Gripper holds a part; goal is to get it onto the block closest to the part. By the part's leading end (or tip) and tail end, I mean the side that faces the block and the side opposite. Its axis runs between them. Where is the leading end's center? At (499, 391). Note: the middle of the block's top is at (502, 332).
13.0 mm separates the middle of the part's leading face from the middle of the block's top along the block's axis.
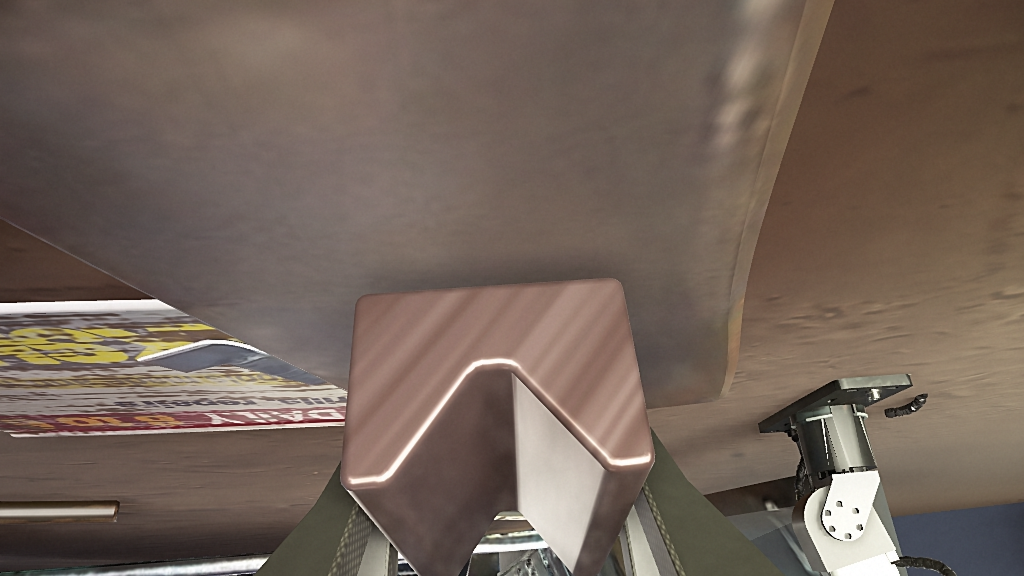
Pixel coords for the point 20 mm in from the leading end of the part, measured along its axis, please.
(503, 466)
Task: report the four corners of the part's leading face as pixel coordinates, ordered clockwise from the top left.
(355, 291), (620, 274), (584, 450), (426, 461)
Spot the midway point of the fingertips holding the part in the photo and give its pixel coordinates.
(500, 416)
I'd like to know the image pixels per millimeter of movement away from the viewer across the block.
1.3
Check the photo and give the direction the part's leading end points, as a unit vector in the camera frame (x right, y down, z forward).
[-0.06, -0.83, 0.56]
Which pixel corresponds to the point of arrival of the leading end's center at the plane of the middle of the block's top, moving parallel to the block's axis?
(496, 343)
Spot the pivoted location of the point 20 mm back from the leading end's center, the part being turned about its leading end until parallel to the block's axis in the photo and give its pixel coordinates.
(503, 470)
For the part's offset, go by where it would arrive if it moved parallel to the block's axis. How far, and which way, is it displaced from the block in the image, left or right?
2 mm left
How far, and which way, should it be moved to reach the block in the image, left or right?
2 mm right
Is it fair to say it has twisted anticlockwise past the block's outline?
No
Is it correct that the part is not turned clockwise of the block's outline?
No
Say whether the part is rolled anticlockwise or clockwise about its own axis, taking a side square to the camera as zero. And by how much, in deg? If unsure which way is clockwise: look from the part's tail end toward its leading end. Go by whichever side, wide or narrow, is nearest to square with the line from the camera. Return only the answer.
anticlockwise, 1°
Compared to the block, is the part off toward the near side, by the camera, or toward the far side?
Toward the far side, 9 mm.
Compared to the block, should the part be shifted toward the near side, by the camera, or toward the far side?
Toward the near side, 9 mm.
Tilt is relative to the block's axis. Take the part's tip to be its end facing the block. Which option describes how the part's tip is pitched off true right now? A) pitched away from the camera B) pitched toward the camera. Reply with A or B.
A
